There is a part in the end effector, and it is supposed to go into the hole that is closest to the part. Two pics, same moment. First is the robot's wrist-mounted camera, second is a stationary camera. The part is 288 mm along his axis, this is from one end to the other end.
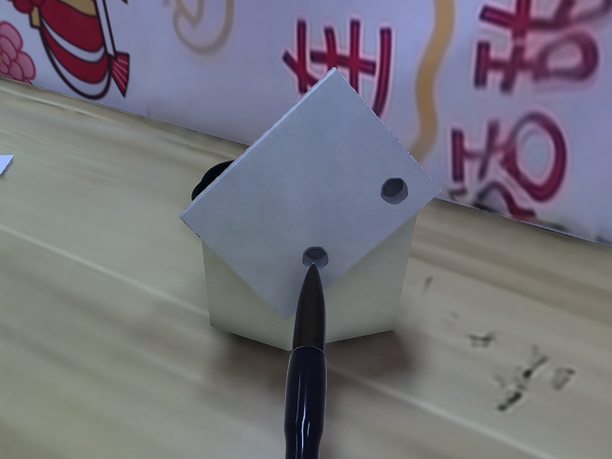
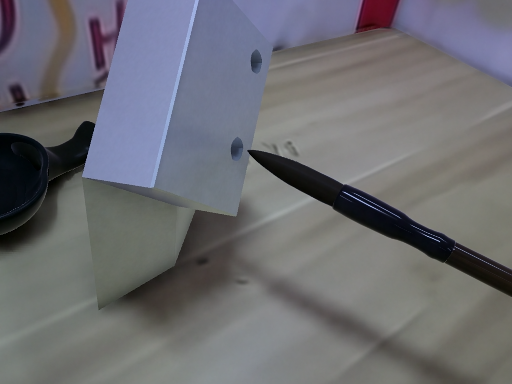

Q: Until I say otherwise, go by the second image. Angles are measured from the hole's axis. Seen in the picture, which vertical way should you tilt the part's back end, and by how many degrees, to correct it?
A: Up, 20°

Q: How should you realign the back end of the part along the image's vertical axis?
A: Tilt it up

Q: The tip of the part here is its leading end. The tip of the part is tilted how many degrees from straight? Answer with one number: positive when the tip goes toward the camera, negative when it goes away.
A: +12°
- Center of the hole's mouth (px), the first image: (315, 258)
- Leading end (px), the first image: (313, 262)
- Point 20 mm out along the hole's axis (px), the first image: (314, 282)
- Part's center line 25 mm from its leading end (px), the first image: (309, 325)
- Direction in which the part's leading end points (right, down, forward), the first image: [0.05, -0.65, 0.76]
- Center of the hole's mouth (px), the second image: (236, 149)
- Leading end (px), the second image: (247, 150)
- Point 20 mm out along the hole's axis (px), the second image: (288, 154)
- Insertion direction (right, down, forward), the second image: [-0.87, -0.13, 0.47]
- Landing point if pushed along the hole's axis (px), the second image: (236, 149)
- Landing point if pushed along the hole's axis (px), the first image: (313, 257)

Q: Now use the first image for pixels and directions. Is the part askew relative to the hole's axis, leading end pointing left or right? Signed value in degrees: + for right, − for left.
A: 1
